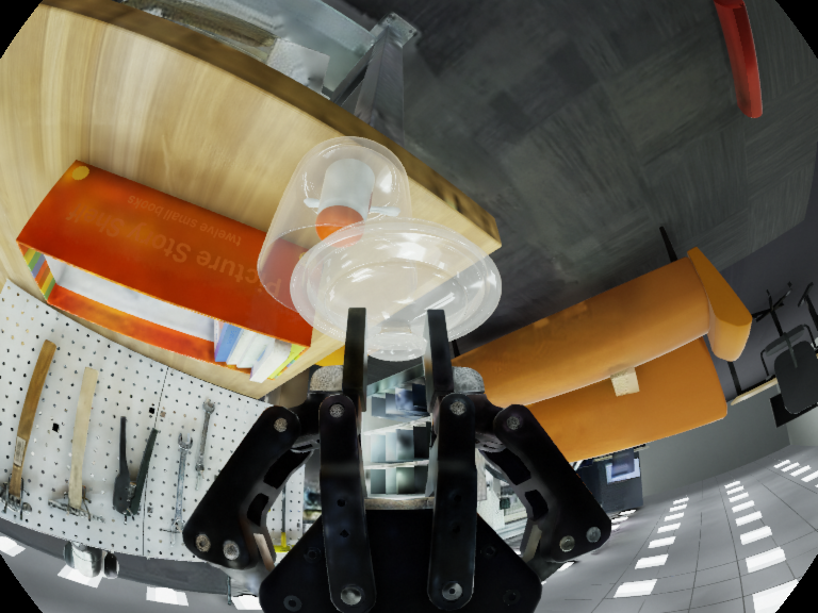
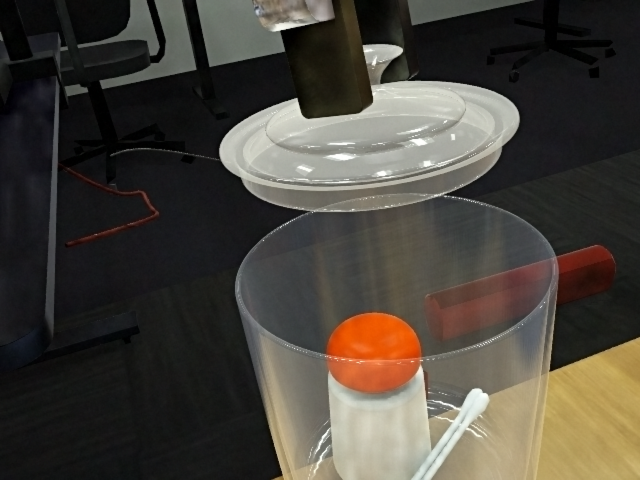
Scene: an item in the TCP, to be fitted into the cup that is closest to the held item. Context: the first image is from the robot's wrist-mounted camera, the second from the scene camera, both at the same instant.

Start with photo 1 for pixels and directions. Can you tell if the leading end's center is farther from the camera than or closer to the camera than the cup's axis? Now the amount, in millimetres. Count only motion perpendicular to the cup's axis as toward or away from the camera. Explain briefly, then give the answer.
Photo 1: leading end at (395, 284), cup at (336, 282)
Photo 2: leading end at (368, 156), cup at (390, 260)
Let g be the gap along the axis, d the offset away from photo 1's camera, and s the offset to the right in photo 1
s ≈ 30.0 mm
In photo 1 it looks -2.7 mm out along the axis: 0.82 g + 0.58 d - 0.06 s = -2.7
In photo 2 it looks 34.5 mm out along the axis: 0.86 g - 0.29 d + 0.43 s = 34.5
Solving: g = 16.7 mm, d = -25.1 mm
=> Closer, 25.1 mm
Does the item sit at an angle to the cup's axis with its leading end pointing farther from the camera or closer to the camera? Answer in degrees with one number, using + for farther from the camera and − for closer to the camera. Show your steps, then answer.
Leading end at (395, 284)
30 mm back along its center line: (396, 342)
If it were straight, that would be at (395, 343)
The difference has a component of 0.7 px closer to the camera
At about 1.07 px/mm, that's 0.7 / 1.07 = 0.7 mm
Its tail end leans asin(0.7 / 30) = 1° that way, so its leading end points farther from the camera
=> 1
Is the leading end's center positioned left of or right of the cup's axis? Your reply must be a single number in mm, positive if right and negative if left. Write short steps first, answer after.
Leading end at (395, 284), cup at (336, 282)
Gap along the axis ≈ 16.8 mm
Pushed straight in, it lands at (396, 256)
Its miss has a component of 57.7 px right
Scale that way ≈ 1.93 px/mm
Offset = 57.7 / 1.93 = 29.9 mm
=> 29.9
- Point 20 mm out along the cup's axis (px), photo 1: (332, 313)
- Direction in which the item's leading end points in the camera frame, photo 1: [-0.02, -0.84, 0.55]
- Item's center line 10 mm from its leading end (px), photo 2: (365, 126)
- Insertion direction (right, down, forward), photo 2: [0.12, 0.87, 0.47]
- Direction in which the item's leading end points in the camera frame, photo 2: [0.14, 0.88, 0.46]
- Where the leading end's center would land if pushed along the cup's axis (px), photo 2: (372, 202)
